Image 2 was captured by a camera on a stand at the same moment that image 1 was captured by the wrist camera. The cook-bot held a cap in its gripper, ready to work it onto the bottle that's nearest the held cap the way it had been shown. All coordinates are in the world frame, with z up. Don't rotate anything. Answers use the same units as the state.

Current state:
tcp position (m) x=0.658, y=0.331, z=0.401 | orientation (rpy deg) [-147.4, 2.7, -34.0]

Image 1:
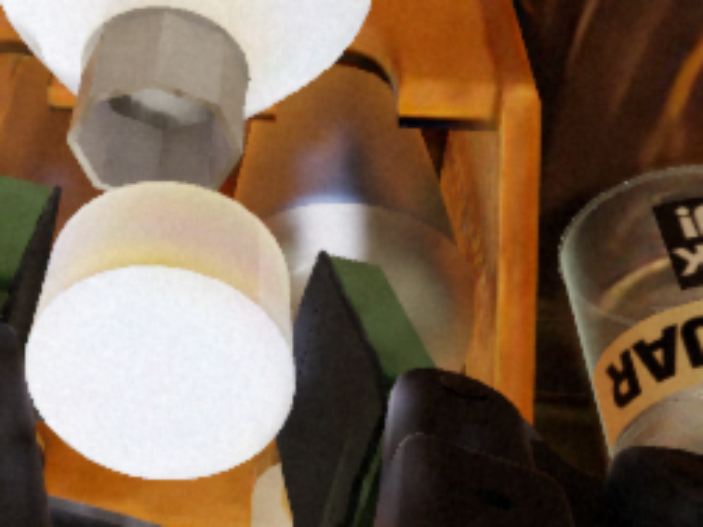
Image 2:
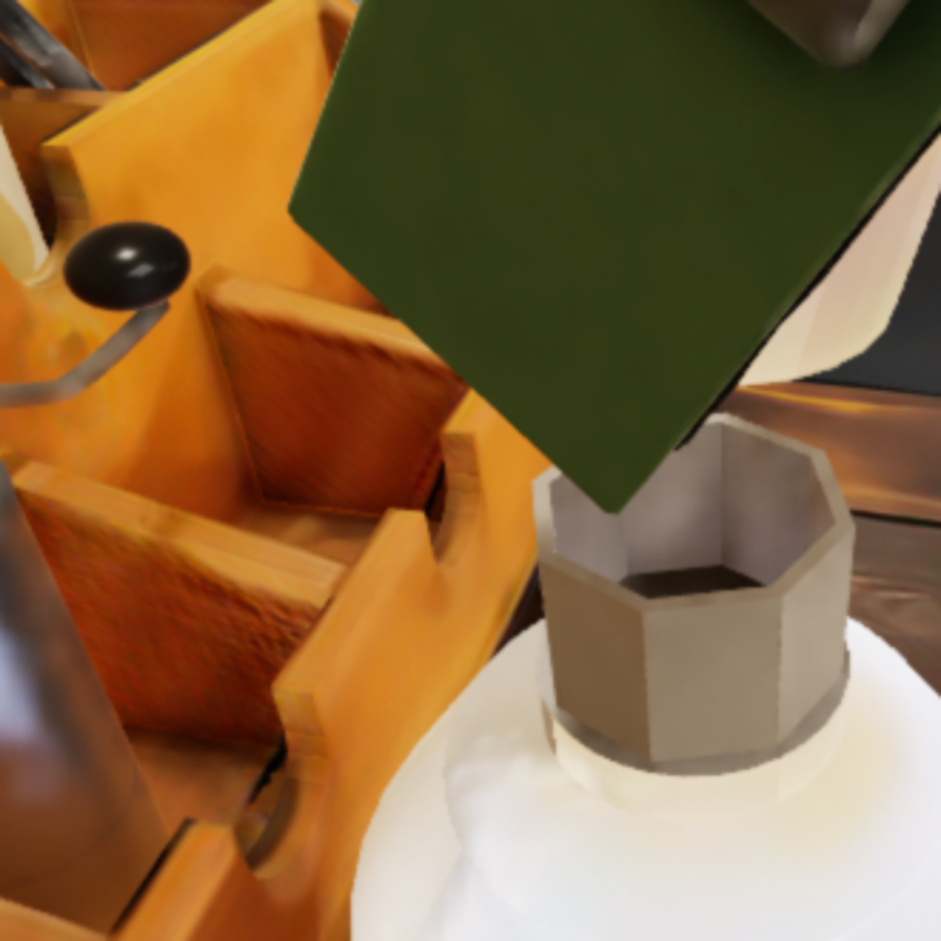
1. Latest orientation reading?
[-147.4, 2.7, -34.0]

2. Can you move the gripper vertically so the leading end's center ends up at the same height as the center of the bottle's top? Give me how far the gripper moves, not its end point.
x=0.000, y=0.000, z=-0.026

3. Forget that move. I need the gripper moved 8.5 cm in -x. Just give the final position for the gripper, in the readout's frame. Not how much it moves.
x=0.573, y=0.331, z=0.401
